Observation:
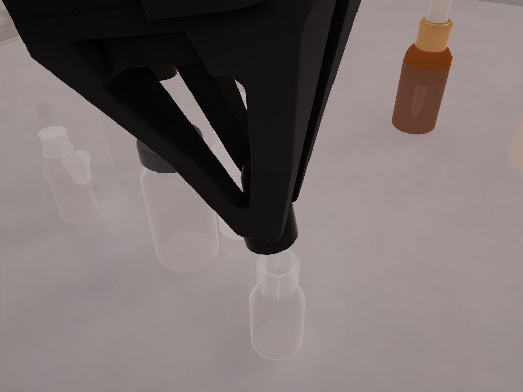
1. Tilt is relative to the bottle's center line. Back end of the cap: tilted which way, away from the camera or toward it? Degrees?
Away from the camera, 3°
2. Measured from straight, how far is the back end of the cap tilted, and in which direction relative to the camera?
3°, away from the camera
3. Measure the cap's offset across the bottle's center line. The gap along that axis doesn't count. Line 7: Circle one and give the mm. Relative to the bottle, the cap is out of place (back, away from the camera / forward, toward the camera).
Back, away from the camera, 8 mm
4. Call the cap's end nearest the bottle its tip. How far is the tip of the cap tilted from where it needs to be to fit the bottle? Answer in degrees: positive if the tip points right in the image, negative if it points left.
+11°
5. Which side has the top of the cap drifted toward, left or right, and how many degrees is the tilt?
Left, 11°
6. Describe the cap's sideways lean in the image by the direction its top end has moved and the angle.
Left, 11°
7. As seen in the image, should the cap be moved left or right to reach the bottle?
Right
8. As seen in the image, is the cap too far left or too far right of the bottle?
Too far left
